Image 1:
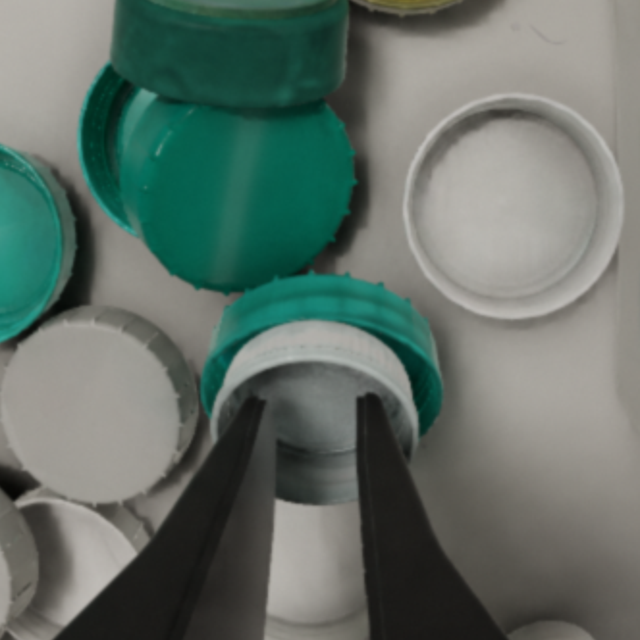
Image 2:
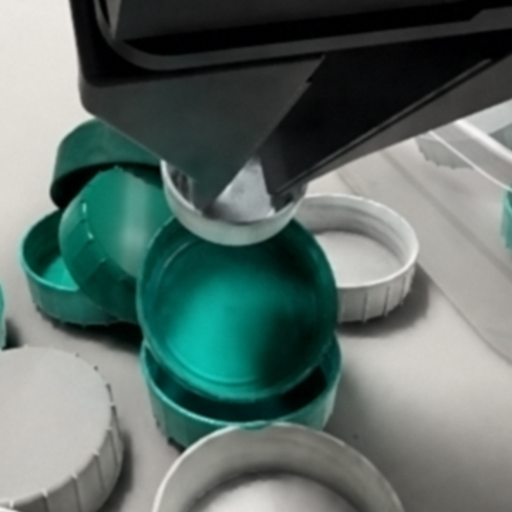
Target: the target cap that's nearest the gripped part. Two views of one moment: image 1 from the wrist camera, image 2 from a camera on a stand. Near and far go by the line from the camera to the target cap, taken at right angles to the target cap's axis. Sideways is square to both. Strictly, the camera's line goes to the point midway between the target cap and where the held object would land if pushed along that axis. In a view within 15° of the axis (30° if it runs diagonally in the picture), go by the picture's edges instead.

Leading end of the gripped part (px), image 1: (318,388)
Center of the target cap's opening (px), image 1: (320,402)
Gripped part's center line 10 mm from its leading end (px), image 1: (313,437)
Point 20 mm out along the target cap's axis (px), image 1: (315,506)
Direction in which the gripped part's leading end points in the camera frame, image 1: [0.09, -0.63, 0.77]
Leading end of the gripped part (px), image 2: (230,190)
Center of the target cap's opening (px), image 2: (238,291)
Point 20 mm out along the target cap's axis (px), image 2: (256,261)
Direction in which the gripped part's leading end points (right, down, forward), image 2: [-0.03, 0.60, 0.80]
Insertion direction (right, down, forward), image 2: [-0.08, 0.45, 0.89]
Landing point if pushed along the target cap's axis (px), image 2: (223,209)
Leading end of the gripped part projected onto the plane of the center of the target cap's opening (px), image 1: (320,332)
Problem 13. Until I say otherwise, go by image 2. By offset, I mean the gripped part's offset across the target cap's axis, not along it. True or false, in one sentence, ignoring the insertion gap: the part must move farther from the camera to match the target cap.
False, it must not move farther from the camera.
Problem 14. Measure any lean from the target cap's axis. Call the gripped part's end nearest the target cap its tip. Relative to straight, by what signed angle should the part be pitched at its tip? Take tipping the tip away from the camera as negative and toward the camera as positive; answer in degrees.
-8°
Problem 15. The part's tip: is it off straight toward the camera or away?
Toward, by 8°.
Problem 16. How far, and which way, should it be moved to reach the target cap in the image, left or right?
9.9 mm right
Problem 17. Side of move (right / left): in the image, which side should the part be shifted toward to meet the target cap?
Right
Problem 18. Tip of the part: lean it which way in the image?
Left
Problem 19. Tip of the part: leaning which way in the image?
Right
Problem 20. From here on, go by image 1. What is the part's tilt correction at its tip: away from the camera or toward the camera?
The tip needs 11° toward the camera.
